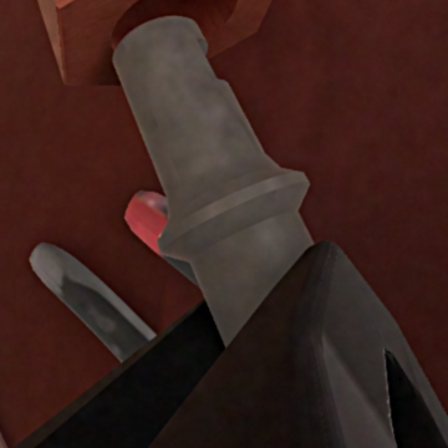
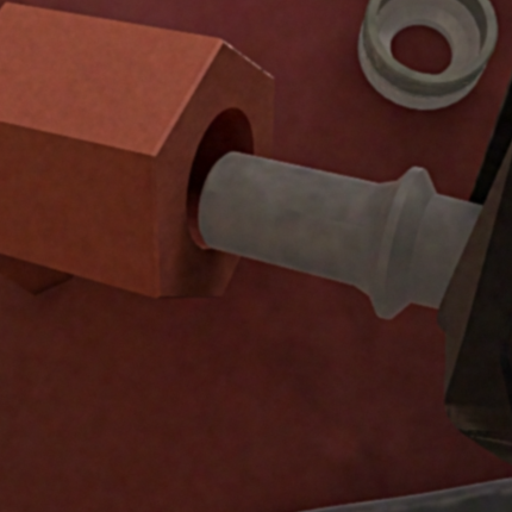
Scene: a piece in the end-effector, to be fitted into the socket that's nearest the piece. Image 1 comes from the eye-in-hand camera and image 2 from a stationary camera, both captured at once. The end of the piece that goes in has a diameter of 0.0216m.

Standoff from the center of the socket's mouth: 1.9 mm
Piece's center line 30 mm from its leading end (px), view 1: x=228, y=203
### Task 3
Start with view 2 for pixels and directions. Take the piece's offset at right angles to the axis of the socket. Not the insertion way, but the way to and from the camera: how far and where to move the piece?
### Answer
3.7 mm farther from the camera
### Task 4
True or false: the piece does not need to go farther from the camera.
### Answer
False
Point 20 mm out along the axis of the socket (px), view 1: x=223, y=118
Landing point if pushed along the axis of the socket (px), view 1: x=150, y=32
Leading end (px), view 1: x=154, y=41
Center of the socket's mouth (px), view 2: x=222, y=178
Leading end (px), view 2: x=219, y=198
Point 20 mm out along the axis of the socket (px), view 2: x=331, y=203
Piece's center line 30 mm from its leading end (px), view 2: x=392, y=240
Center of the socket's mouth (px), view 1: x=176, y=22
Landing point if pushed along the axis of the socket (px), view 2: x=208, y=196
